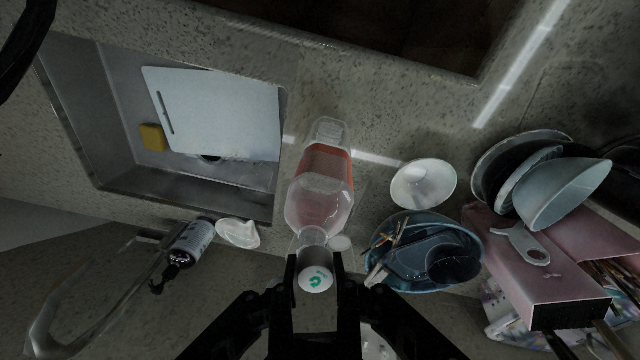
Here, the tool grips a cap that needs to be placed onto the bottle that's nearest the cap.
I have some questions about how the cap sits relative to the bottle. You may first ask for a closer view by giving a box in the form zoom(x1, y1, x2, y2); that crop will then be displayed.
zoom(280, 230, 380, 330)
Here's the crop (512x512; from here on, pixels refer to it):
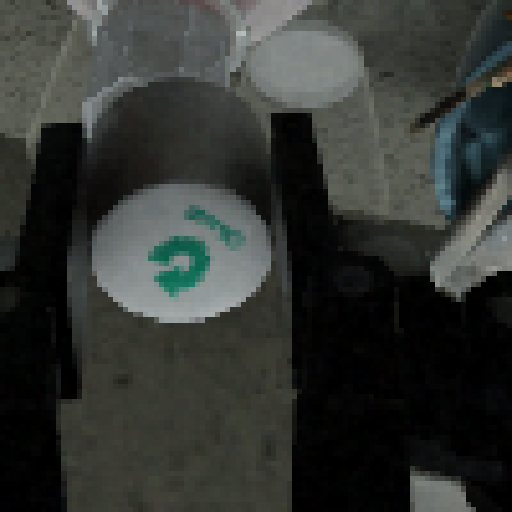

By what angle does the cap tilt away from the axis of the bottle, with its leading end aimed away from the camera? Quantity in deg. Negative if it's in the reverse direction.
14

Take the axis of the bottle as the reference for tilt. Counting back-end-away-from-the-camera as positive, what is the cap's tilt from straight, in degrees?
-14 degrees
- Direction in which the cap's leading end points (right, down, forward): [-0.03, -0.34, 0.94]

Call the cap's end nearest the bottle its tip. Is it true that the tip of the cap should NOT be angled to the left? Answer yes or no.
yes

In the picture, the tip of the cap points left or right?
left
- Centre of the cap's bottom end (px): (177, 152)
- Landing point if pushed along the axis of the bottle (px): (181, 126)

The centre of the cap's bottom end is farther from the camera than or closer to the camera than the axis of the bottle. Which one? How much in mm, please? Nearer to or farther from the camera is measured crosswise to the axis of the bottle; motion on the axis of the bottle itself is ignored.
Closer, 1 mm
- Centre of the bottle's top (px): (153, 126)
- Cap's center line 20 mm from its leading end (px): (178, 238)
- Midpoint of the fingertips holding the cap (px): (178, 165)
